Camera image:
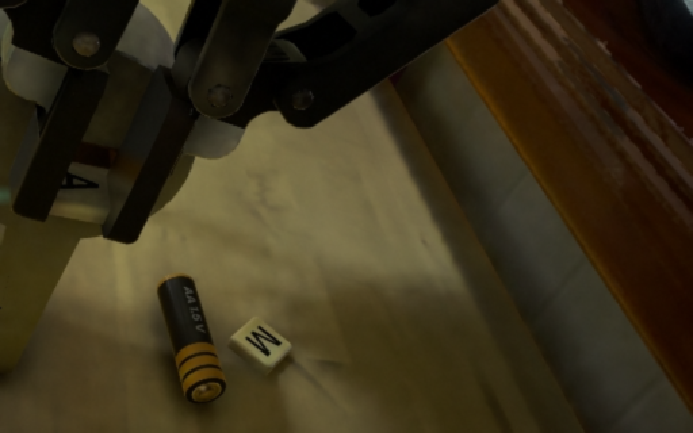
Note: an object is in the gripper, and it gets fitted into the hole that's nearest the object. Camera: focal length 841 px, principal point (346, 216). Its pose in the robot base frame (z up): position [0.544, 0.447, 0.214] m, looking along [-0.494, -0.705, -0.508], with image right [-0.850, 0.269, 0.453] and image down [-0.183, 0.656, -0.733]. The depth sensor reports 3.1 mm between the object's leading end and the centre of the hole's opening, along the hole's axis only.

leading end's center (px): (73, 168)
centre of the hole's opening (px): (74, 151)
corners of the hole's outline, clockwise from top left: (36, 132), (117, 151), (110, 168), (30, 150)
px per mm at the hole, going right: 4.2
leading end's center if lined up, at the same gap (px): (75, 158)
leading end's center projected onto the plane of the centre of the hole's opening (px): (72, 160)

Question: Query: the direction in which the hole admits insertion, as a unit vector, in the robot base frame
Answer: [0.00, -1.00, 0.00]

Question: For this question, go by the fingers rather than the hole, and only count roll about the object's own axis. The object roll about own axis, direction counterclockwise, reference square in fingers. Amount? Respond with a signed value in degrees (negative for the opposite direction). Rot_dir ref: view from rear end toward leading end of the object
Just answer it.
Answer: 6

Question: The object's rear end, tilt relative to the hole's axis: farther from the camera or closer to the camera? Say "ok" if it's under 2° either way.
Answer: closer

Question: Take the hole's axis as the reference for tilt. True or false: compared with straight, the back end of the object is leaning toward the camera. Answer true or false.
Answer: true

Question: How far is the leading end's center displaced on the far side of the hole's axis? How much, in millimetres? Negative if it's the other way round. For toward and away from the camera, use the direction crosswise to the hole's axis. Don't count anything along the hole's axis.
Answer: 3.0

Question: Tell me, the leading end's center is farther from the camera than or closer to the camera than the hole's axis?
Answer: farther

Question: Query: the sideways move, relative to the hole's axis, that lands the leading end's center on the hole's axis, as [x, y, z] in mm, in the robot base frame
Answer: [0.3, 0.0, 3.1]

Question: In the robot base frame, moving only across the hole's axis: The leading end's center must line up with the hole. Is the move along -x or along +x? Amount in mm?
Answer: +x, 0.3 mm
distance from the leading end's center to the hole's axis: 3.1 mm
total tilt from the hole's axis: 6°
